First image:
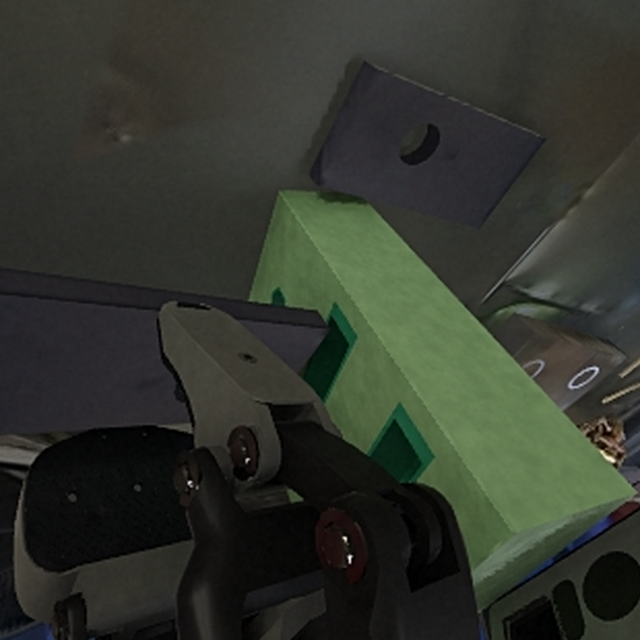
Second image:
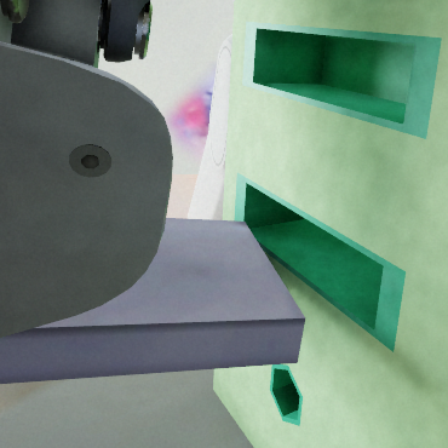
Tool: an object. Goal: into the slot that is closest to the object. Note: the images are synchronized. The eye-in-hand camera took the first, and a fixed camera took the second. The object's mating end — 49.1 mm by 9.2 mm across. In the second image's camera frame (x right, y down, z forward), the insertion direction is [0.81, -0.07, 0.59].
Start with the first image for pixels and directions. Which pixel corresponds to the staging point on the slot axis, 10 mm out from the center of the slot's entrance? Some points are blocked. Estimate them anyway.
(292, 385)
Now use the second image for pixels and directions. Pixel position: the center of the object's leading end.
(266, 278)
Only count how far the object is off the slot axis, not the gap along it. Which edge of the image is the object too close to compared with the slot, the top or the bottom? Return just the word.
bottom
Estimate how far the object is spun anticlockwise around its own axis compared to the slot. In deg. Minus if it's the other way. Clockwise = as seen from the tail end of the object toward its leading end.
0
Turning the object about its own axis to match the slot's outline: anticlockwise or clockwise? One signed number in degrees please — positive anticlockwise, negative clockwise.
0
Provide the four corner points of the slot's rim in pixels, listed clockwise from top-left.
(246, 182), (383, 265), (374, 330), (243, 229)
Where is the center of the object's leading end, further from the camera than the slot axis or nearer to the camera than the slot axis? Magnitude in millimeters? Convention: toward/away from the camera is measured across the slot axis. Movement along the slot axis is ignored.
4.3 mm further
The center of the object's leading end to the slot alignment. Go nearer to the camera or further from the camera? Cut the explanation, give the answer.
nearer
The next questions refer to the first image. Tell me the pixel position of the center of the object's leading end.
(290, 366)
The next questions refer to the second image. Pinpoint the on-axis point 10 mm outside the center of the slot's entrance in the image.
(262, 251)
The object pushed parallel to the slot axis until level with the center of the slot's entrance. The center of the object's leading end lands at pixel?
(295, 271)
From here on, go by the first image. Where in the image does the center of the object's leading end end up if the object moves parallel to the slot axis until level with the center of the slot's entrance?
(309, 364)
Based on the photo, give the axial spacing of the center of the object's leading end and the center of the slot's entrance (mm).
7.9
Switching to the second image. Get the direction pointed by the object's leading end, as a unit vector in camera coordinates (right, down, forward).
[0.92, 0.08, 0.38]
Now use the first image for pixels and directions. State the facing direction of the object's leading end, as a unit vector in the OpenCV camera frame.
[0.82, 0.14, 0.56]
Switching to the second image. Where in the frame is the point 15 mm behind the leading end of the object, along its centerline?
(199, 279)
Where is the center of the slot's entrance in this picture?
(299, 244)
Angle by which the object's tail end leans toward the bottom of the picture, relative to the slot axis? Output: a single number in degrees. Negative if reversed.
-12
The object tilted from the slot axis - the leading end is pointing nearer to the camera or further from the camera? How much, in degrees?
11° nearer
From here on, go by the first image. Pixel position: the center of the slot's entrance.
(316, 381)
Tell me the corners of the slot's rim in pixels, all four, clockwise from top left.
(331, 315), (349, 345), (303, 440), (290, 410)
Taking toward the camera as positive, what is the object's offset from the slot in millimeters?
-3.7 mm
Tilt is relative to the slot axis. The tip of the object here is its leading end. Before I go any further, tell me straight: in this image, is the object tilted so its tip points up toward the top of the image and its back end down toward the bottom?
No
